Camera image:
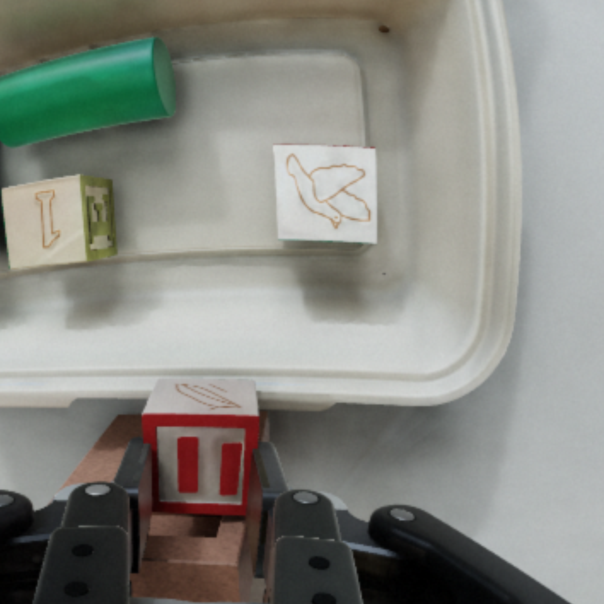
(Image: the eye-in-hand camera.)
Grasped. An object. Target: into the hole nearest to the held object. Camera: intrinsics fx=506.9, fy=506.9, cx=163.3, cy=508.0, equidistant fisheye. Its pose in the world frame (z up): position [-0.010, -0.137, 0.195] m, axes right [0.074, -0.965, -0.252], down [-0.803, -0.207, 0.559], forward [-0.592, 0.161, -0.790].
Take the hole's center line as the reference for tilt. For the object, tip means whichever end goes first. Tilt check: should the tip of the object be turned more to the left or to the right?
right

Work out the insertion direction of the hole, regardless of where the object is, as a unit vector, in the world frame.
[-0.98, -0.22, 0.00]

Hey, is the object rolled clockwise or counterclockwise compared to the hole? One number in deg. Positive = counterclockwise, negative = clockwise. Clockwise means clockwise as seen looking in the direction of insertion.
8

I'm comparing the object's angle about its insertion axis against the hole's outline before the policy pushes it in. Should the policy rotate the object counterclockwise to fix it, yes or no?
No.

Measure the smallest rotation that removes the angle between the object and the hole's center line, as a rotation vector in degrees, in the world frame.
[1, -2, 5]

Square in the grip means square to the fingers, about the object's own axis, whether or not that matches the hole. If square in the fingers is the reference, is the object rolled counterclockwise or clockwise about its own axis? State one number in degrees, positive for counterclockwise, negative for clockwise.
-3

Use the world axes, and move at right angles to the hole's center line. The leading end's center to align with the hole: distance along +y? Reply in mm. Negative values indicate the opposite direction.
10.2

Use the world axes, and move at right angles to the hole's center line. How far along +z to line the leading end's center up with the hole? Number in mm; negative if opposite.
2.3

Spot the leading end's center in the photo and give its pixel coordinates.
(203, 487)

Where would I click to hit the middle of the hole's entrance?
(170, 501)

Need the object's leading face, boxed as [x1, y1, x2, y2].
[147, 463, 253, 516]

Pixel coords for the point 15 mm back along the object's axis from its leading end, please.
(203, 442)

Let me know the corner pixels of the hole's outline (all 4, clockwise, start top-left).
(133, 472), (234, 473), (216, 537), (98, 532)

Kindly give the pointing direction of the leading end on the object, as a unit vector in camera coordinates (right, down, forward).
[0.04, 0.85, 0.53]

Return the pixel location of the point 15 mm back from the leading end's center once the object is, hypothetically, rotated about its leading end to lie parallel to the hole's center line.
(198, 443)

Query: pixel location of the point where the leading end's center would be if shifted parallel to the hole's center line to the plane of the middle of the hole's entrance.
(204, 497)
